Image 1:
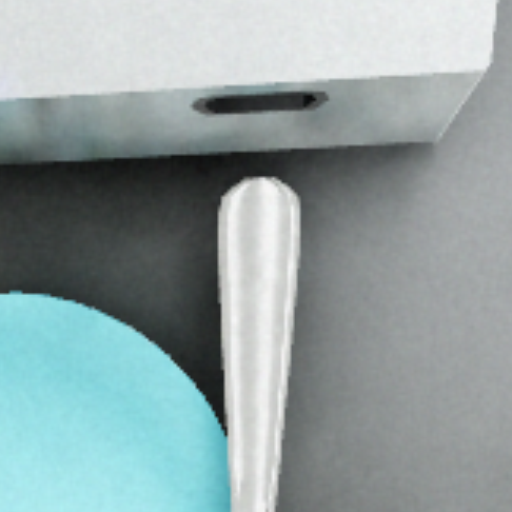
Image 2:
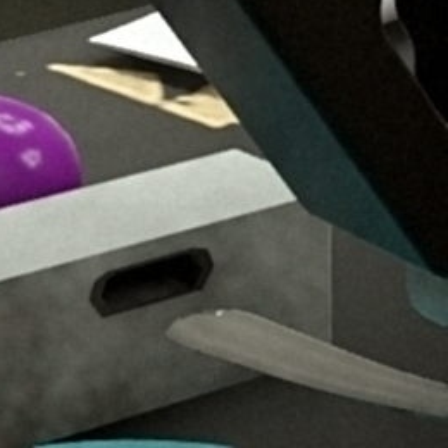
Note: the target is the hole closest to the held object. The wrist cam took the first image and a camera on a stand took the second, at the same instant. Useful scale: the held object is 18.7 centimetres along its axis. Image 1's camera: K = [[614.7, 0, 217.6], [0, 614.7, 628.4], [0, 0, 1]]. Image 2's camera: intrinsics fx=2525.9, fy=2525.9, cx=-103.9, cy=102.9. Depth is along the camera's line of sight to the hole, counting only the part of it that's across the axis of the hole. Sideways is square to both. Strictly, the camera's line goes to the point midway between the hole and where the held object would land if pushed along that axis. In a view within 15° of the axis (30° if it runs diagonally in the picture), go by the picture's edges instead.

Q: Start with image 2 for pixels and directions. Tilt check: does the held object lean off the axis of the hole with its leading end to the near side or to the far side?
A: Far side

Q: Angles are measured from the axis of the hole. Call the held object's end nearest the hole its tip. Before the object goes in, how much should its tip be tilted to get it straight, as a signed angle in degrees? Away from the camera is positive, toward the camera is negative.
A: -4.0°

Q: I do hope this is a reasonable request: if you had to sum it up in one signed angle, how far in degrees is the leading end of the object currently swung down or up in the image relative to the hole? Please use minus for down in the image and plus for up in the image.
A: -3.6°

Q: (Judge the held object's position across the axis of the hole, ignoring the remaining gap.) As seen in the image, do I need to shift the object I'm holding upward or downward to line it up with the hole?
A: upward

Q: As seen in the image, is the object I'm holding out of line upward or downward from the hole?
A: downward

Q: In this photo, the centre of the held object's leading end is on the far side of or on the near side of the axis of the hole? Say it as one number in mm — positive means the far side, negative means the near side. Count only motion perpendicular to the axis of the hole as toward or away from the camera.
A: +1.9

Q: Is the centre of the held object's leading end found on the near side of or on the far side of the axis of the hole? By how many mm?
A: 1.9 mm to the far side
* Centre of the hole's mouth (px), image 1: (259, 103)
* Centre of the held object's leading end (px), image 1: (260, 179)
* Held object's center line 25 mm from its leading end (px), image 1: (257, 323)
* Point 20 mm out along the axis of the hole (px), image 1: (259, 232)
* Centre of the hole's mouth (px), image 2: (152, 281)
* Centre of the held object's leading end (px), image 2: (191, 319)
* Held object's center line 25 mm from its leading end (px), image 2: (286, 356)
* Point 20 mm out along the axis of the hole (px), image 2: (226, 318)
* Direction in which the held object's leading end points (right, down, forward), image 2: [-0.47, -0.15, 0.87]
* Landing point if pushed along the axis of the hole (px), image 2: (153, 299)
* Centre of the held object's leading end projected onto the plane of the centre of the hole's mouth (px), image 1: (259, 111)
